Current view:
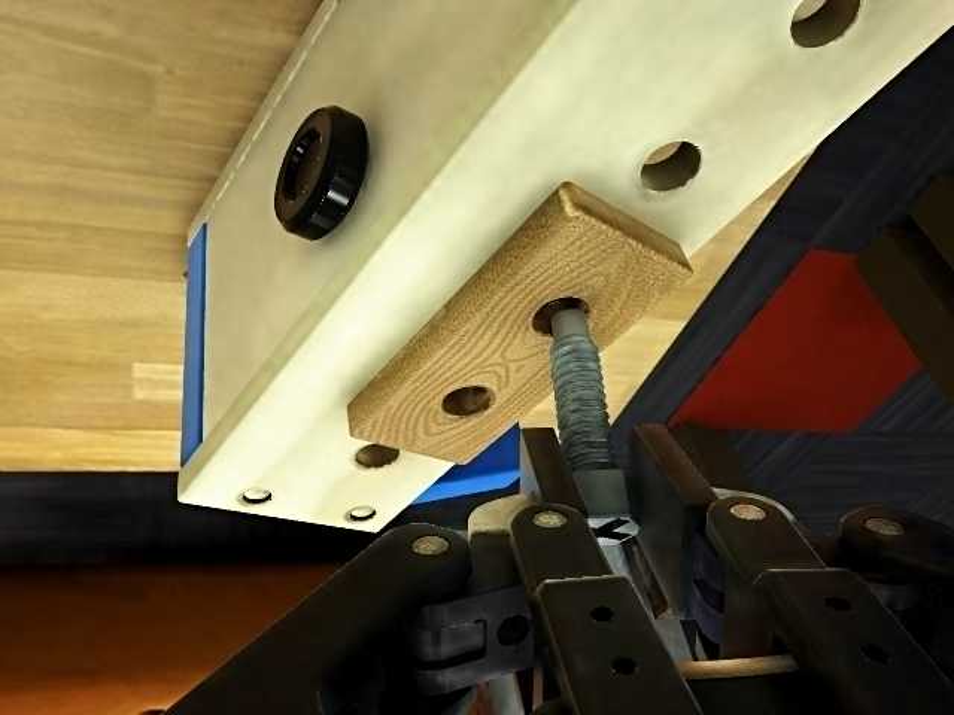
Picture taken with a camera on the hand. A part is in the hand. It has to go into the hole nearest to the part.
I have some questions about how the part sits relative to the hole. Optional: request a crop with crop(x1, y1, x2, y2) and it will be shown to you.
crop(490, 240, 690, 440)
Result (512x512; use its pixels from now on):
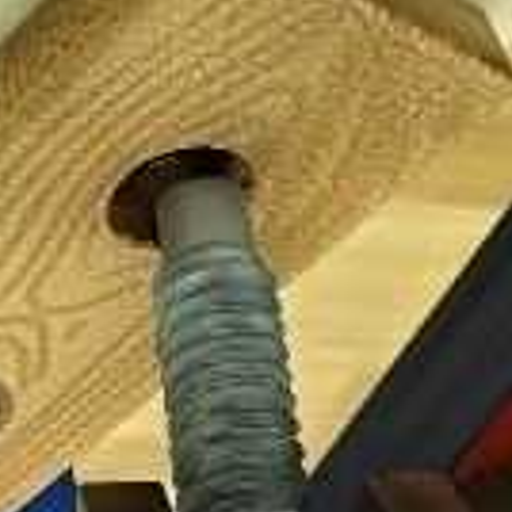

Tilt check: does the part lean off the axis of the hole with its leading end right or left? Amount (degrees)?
Right, 10 deg

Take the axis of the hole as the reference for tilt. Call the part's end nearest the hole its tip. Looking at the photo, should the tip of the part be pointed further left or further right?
It should be pointed further left.

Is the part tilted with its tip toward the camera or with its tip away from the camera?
It's tilted 4° with its tip toward the camera.

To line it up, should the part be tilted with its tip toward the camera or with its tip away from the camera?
Tilt it 4° with its tip away from the camera.

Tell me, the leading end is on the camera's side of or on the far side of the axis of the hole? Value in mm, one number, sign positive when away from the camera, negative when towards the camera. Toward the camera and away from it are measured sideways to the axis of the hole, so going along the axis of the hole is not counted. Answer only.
-0.8

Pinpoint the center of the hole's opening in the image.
(180, 199)

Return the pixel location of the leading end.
(201, 200)

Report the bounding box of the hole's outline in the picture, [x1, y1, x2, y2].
[111, 150, 250, 246]

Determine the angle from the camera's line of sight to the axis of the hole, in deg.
51 deg

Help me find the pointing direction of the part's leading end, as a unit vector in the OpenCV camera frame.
[-0.05, -0.85, 0.53]

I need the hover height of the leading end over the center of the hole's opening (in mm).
1.6 mm

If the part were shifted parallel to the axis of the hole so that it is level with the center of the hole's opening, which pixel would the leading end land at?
(197, 188)
